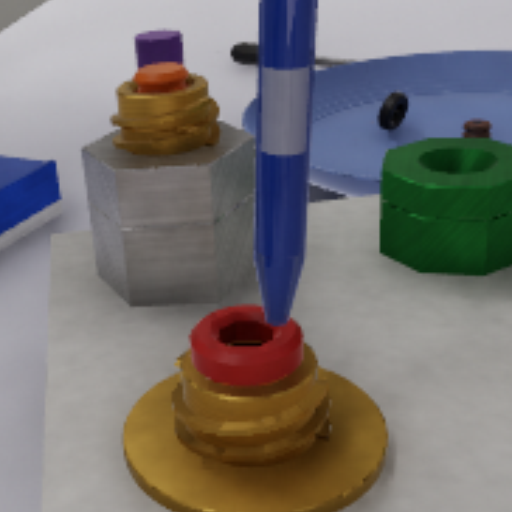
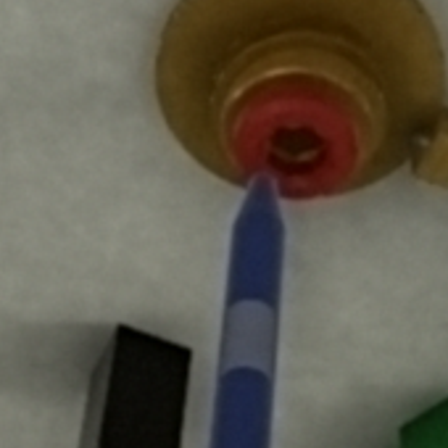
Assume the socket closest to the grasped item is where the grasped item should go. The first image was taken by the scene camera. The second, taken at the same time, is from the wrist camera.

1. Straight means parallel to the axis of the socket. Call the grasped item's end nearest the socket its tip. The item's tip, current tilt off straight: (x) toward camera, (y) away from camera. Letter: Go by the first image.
x

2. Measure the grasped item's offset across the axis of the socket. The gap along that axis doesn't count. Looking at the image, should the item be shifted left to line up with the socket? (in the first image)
Yes

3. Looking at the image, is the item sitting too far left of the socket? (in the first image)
No

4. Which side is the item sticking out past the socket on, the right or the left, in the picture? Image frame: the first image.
right

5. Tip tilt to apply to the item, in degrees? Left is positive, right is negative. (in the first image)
-4°

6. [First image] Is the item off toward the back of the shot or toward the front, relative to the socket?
Toward the front
